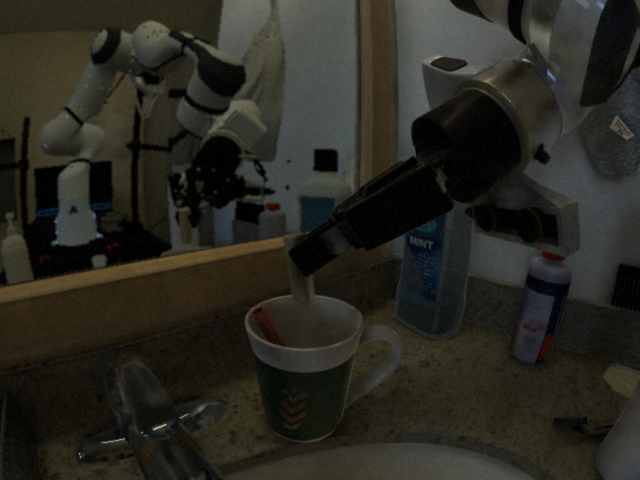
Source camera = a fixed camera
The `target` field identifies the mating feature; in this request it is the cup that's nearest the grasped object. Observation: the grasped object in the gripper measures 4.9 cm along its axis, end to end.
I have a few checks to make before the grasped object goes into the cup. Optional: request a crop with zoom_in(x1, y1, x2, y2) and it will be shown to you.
zoom_in(140, 190, 370, 420)
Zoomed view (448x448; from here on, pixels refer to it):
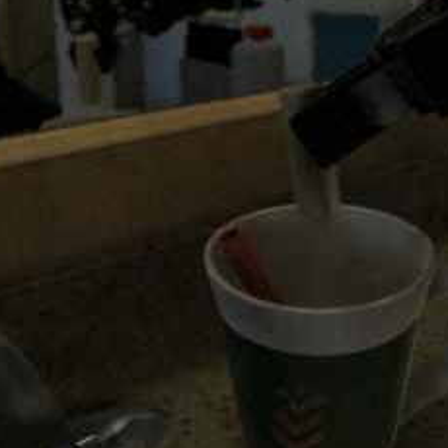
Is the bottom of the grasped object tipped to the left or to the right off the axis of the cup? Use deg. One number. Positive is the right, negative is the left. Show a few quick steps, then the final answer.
Bottom at (320, 212)
30 mm back along its center line: (308, 136)
If it were straight, that would be at (320, 137)
The difference has a component of 12.6 px to the left
At about 2.74 px/mm, that's 12.6 / 2.74 = 4.6 mm
Its back end leans asin(4.6 / 30) = 9° that way, so its bottom points to the right
Answer: 9
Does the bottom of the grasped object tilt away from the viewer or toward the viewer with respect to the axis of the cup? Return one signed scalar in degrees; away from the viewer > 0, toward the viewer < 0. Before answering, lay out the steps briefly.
If it were straight, the grasped object would be seen about 66° from end-on
It's seen about 70° from end-on
Its back end leans 70 - 66 = 4° away from the viewer, so its bottom points toward the viewer
Answer: -4
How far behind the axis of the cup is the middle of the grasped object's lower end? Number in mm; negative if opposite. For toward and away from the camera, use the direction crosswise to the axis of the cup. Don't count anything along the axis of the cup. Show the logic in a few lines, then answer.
Bottom at (320, 212), cup at (320, 248)
Gap along the axis ≈ 17.5 mm
Pushed straight in, it lands at (319, 253)
Its miss has a component of 4.7 px toward the viewer
Scale that way ≈ 1.18 px/mm
Offset = 4.7 / 1.18 = 4.0 mm
Answer: -4.0
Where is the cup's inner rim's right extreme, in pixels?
(428, 247)
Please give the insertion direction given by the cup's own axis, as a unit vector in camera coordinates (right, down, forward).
[-0.02, 0.98, 0.22]
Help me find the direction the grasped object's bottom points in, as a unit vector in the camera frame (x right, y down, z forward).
[0.13, 0.98, 0.15]
